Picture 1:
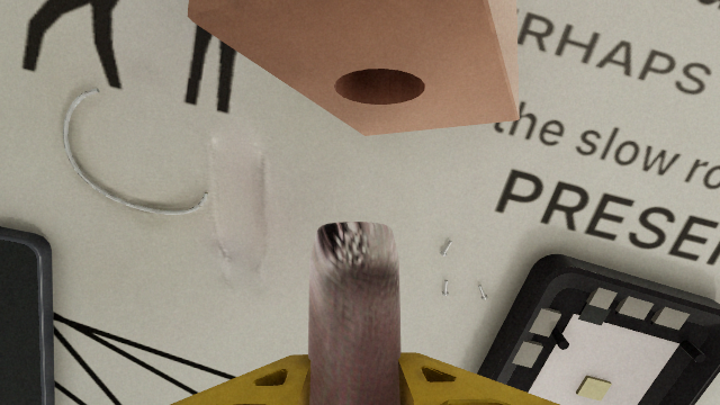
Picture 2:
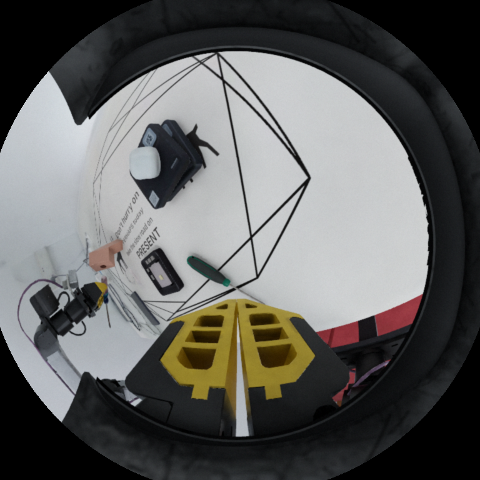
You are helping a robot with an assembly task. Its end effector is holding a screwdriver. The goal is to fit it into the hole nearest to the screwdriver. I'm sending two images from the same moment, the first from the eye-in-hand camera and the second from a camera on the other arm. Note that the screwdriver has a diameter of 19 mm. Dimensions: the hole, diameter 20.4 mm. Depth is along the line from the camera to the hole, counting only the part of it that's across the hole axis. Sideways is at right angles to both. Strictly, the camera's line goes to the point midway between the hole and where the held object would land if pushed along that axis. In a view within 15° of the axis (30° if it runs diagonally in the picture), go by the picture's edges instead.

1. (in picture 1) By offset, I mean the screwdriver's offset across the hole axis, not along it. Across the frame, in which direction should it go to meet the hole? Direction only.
right

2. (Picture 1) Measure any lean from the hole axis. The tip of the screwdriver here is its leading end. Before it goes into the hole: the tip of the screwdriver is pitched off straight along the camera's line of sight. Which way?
Away from the lens

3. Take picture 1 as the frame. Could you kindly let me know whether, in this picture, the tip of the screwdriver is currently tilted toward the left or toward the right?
The tip is tilted toward the left.

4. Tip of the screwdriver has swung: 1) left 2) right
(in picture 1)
1

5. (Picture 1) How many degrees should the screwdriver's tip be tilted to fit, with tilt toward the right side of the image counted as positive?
2°
